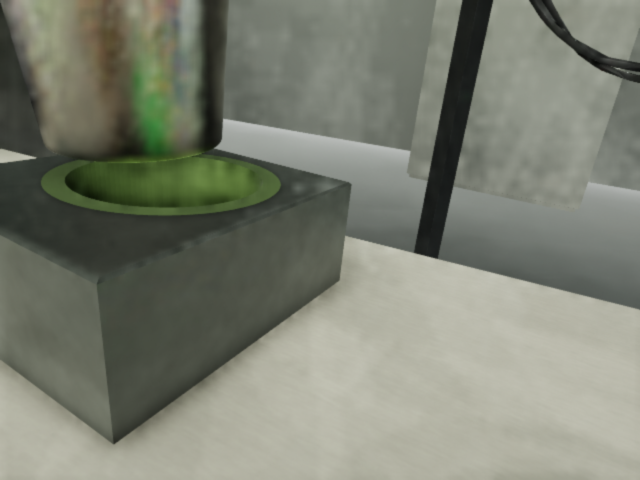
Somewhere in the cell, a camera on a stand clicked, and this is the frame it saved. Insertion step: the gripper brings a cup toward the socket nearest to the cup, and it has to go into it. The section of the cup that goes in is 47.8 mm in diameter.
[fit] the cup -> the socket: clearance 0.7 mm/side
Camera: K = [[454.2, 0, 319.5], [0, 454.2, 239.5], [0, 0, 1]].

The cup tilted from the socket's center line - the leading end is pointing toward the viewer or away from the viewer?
Away
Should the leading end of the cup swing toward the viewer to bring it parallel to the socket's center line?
Yes
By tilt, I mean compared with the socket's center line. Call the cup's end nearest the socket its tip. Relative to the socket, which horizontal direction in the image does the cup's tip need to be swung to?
Left
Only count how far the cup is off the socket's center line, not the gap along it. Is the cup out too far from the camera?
Yes
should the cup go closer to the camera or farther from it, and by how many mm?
closer to the camera, 8.7 mm
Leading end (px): [138, 141]
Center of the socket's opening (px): [169, 176]
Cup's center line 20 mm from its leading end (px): [129, 63]
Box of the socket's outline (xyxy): [64, 155, 262, 207]
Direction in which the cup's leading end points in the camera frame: [-0.05, 0.90, 0.42]
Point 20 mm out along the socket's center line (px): [167, 99]
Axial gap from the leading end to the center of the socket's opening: 0.0074 m
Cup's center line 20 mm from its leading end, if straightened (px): [134, 63]
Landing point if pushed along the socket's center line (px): [140, 168]
